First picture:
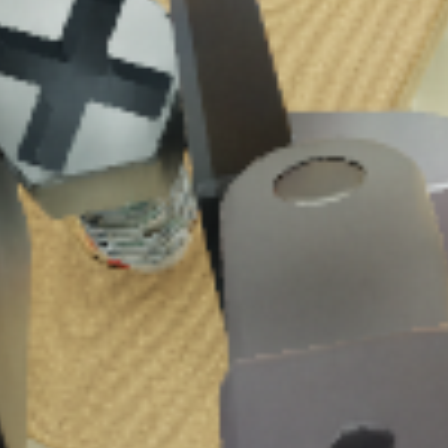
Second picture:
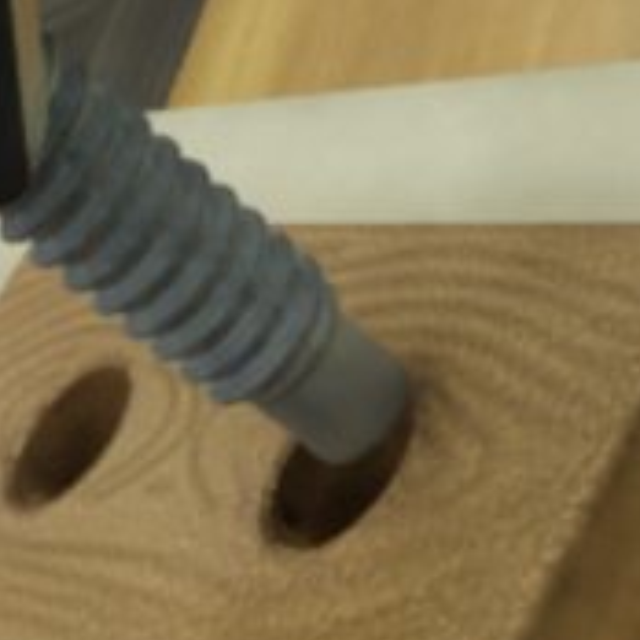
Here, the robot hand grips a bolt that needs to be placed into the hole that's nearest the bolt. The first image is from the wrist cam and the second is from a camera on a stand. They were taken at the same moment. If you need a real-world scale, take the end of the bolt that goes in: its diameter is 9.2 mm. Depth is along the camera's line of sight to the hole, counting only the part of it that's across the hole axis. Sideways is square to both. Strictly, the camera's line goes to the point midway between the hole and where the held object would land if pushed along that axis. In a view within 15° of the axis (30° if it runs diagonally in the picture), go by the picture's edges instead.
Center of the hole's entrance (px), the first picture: (133, 204)
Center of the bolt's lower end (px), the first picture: (151, 233)
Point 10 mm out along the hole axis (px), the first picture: (114, 181)
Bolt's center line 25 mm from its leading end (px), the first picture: (120, 168)
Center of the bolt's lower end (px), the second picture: (369, 416)
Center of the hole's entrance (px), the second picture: (336, 462)
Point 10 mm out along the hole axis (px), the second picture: (227, 382)
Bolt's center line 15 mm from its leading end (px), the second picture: (203, 282)
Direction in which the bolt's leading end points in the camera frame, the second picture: [0.58, 0.57, 0.58]
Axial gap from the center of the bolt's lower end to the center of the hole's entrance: 0.7 mm
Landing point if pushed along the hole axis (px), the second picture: (377, 421)
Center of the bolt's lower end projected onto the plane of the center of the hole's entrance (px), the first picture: (152, 234)
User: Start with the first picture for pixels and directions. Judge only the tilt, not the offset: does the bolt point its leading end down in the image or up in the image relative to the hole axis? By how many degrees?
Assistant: 1.5 degrees down
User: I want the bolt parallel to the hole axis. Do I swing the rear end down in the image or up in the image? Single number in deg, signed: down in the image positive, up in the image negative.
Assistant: +1.5
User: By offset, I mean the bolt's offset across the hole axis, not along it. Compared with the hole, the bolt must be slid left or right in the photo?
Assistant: Left
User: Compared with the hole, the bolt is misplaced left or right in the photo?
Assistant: Right
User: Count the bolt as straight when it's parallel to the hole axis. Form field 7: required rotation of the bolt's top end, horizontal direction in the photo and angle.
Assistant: Left, 3.6°
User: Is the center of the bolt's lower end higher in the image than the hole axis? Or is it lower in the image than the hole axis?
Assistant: Lower
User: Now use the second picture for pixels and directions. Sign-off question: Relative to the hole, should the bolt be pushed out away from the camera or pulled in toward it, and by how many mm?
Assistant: Out away from the camera, 1.0 mm
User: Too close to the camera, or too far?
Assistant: Too close.
